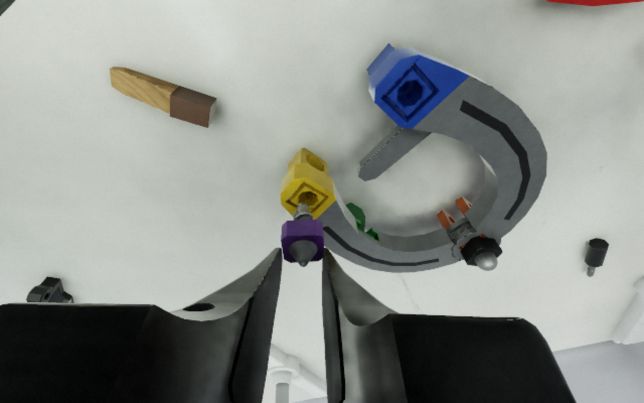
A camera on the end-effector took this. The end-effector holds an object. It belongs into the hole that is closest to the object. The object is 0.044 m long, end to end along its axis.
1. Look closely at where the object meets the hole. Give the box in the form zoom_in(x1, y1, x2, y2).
zoom_in(250, 140, 360, 250)
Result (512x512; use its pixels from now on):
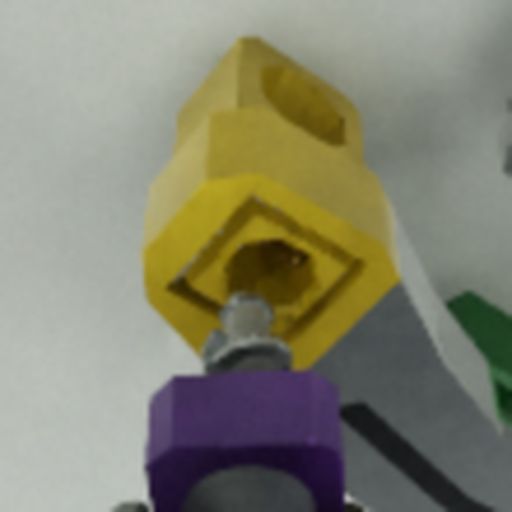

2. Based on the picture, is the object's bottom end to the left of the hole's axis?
Yes

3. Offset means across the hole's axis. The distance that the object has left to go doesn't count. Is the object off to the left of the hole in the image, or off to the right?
It's off to the left.

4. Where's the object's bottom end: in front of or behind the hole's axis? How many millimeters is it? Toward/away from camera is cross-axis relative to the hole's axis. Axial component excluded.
In front, 3.0 mm

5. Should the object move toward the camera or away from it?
away

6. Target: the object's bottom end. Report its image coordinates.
[247, 303]

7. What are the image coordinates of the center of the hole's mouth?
[268, 278]

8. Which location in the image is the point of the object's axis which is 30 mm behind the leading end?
[248, 481]

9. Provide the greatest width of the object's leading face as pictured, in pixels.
48 px

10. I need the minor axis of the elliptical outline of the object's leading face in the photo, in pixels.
36 px

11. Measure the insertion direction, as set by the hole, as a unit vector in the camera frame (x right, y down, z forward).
[-0.04, -0.65, 0.76]

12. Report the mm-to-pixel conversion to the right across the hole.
7.3

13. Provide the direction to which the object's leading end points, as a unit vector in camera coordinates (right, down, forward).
[-0.06, -0.65, 0.76]

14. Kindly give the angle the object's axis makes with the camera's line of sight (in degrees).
41°

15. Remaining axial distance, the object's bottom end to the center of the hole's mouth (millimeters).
8.7 mm

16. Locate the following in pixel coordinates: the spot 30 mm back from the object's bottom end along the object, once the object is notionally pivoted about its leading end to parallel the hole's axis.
[242, 481]

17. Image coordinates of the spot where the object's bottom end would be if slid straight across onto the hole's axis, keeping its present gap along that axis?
[268, 321]

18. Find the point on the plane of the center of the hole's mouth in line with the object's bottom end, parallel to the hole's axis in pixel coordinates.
[248, 260]
